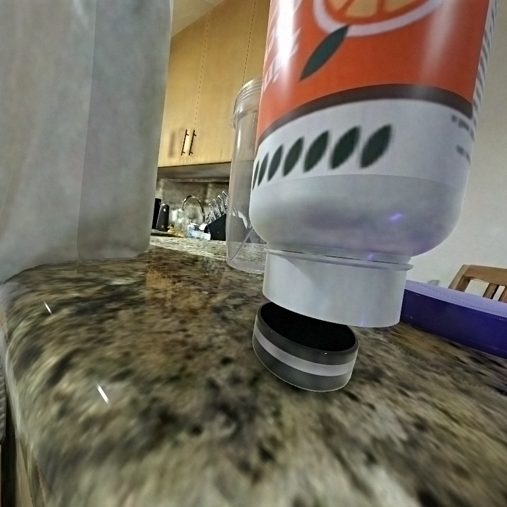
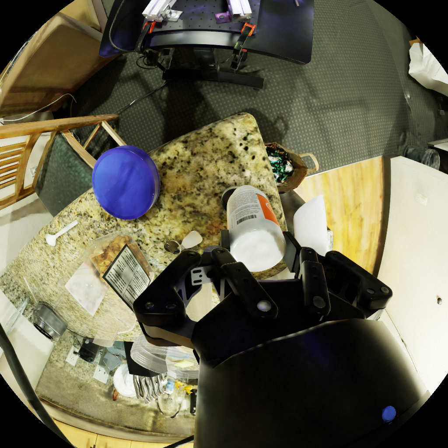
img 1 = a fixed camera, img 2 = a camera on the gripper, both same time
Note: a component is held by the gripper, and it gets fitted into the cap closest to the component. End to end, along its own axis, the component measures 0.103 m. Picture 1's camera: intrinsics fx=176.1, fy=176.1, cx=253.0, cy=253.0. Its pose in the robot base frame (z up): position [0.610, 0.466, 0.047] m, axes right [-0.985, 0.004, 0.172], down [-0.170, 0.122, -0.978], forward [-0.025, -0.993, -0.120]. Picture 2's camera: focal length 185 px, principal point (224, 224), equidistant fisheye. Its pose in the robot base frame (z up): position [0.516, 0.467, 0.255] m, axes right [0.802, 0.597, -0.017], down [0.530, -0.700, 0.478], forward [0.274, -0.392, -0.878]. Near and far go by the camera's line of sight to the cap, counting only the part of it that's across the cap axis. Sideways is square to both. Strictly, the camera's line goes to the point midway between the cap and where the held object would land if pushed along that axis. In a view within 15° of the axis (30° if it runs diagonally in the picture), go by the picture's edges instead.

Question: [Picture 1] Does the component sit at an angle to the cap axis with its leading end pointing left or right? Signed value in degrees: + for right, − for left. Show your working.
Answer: Leading end at (322, 298)
50 mm back along its center line: (344, 129)
If it were straight, that would be at (362, 124)
The difference has a component of 16.8 px left
At about 3.97 px/mm, that's 16.8 / 3.97 = 4.2 mm
Its rear end leans asin(4.2 / 50) = 5° that way, so its leading end points right
Final answer: 5
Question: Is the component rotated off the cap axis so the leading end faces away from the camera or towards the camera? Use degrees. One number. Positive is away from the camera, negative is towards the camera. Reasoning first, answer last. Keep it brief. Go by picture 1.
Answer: If it were straight, the component would be seen about 74° from end-on
It's seen about 76° from end-on
Its rear end leans 76 - 74 = 2° away from the camera, so its leading end points towards the camera
Final answer: -2
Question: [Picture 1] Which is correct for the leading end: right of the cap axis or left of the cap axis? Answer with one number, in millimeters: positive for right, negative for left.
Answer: 4.0
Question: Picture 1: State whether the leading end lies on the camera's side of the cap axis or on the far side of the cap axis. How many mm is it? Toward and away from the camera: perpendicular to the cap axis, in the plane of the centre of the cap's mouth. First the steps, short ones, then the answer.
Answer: Picture 1: leading end at (322, 298), cap at (304, 320)
Picture 2: leading end at (246, 198), cap at (235, 202)
Let g be the gap along the axis, d the offset away from picture 1's camera, and s the offset to the right in picture 1
s ≈ 4.0 mm
In picture 1 it looks 7.8 mm out along the axis: 0.92 g + 0.4 d - 0.01 s = 7.8
In picture 2 it looks 13.9 mm across the axis (right is positive): -0.92 d - 0.39 s = 13.9
Solving: g = 15.8 mm, d = -16.8 mm
Final answer: 16.8 mm to the camera's side
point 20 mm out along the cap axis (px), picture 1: (315, 273)
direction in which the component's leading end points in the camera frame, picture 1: [-0.11, 0.99, 0.06]
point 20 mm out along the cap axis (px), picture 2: (236, 207)
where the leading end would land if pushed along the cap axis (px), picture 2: (245, 194)
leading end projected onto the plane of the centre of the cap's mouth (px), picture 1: (311, 345)
